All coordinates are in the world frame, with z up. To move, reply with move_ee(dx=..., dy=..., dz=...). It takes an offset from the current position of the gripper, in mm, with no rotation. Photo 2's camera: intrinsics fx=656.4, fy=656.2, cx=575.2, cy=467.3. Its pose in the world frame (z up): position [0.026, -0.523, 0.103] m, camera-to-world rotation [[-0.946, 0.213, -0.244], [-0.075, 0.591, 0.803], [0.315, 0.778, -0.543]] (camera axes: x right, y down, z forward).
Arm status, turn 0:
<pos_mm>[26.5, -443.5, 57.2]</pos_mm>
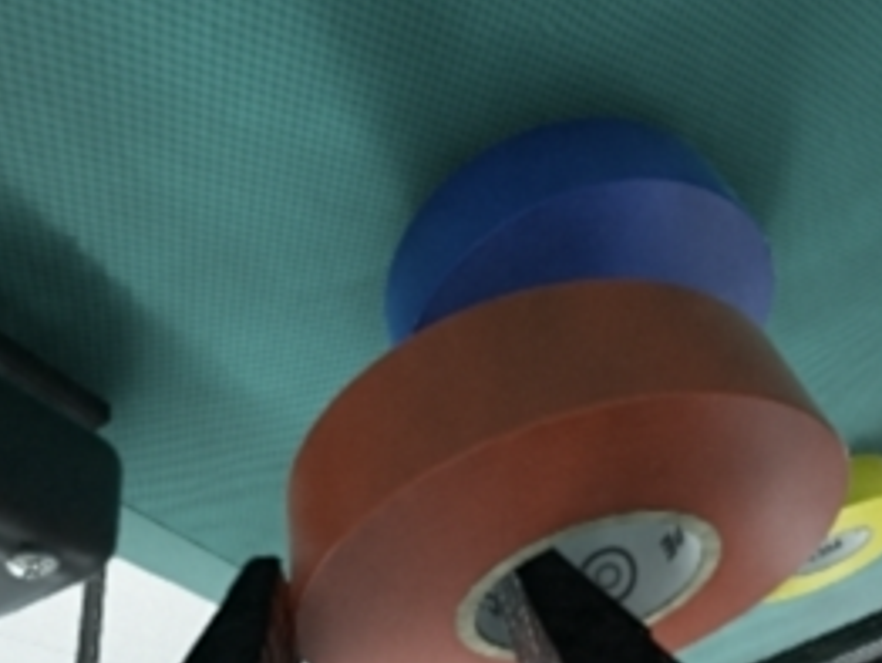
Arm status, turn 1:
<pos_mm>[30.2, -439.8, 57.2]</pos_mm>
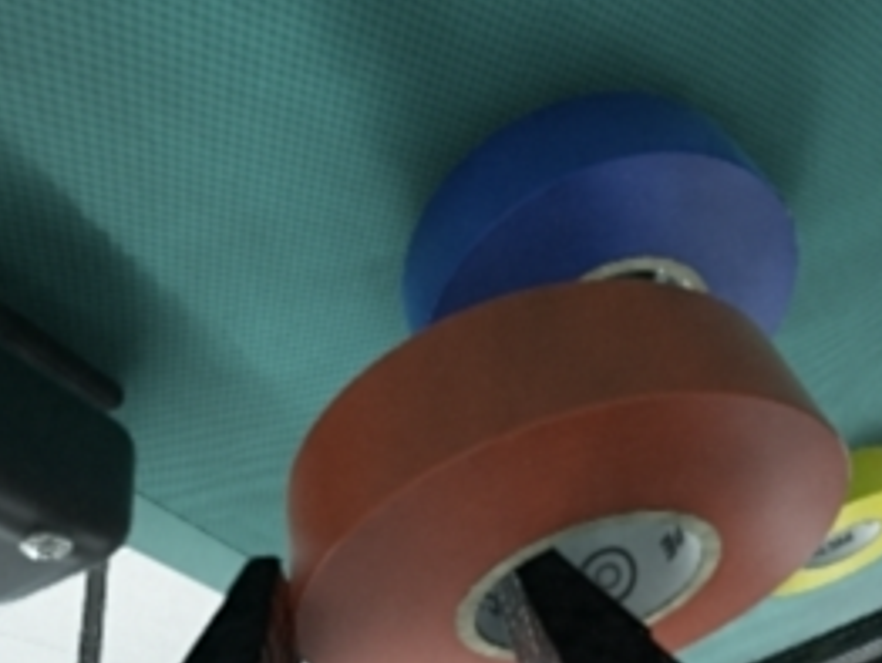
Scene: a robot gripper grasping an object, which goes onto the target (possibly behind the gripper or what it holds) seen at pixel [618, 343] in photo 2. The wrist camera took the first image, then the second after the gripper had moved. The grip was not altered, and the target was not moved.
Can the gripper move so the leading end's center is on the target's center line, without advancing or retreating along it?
move_ee(dx=-21.4, dy=1.5, dz=0.0)
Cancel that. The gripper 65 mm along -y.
move_ee(dx=0.0, dy=-65.0, dz=0.0)
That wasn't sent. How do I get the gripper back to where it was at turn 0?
move_ee(dx=-3.7, dy=-3.7, dz=0.0)
